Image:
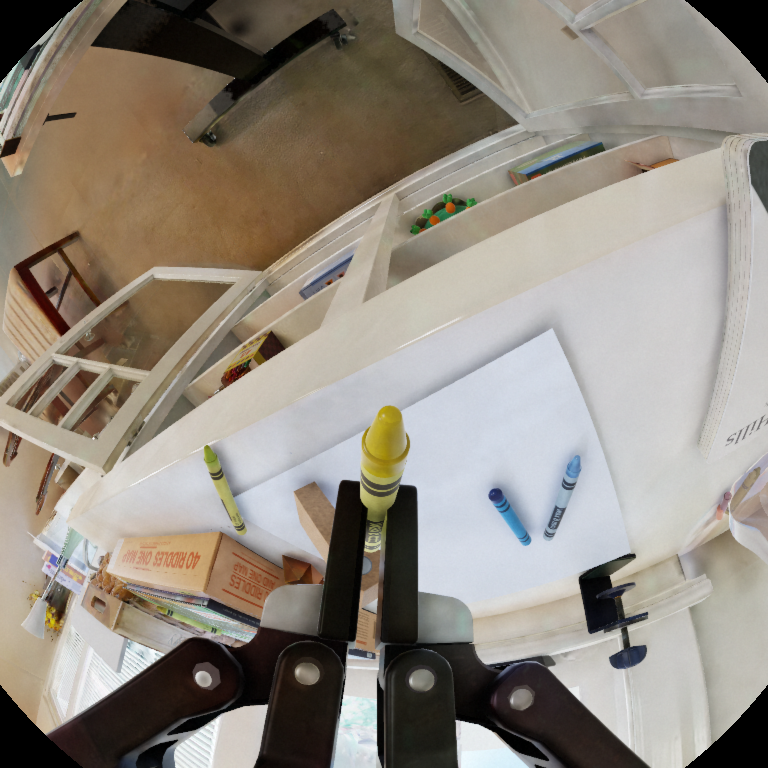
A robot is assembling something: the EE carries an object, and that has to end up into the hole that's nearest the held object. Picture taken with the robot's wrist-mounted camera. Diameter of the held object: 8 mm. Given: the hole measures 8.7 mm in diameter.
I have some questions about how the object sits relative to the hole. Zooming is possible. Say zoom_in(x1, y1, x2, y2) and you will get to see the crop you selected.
zoom_in(290, 480, 420, 610)
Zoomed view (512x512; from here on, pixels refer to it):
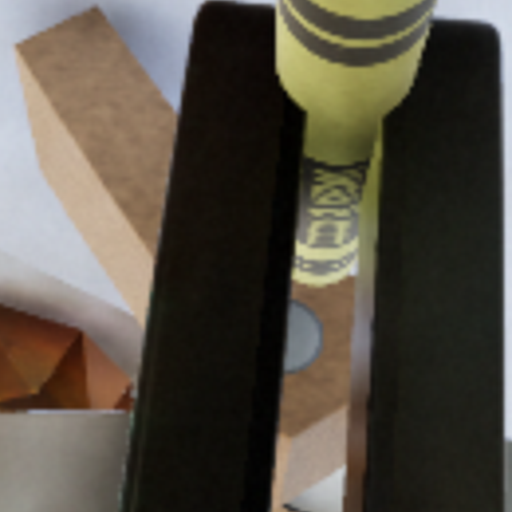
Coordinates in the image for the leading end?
(317, 247)
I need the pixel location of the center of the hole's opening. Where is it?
(280, 335)
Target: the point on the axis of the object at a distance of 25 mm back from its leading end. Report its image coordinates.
(326, 188)
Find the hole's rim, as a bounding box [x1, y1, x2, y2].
[242, 301, 318, 370]
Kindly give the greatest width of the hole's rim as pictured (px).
77 px
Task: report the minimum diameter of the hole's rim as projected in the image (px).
68 px
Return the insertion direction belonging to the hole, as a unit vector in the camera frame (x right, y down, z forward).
[-0.10, 0.77, 0.63]
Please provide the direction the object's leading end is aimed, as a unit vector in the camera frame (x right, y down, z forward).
[-0.07, 0.62, 0.78]
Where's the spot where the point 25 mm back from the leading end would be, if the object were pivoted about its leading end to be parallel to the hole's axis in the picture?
(337, 126)
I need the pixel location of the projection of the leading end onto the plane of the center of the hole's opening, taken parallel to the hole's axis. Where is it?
(301, 340)
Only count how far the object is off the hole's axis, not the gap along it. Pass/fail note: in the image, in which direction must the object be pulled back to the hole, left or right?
Left
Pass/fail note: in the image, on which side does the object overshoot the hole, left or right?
Right
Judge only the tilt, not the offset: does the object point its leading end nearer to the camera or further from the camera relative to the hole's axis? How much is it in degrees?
further, 13°
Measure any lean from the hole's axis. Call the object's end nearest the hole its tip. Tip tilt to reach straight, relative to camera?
13° toward the camera.
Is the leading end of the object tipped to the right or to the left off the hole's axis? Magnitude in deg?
0°
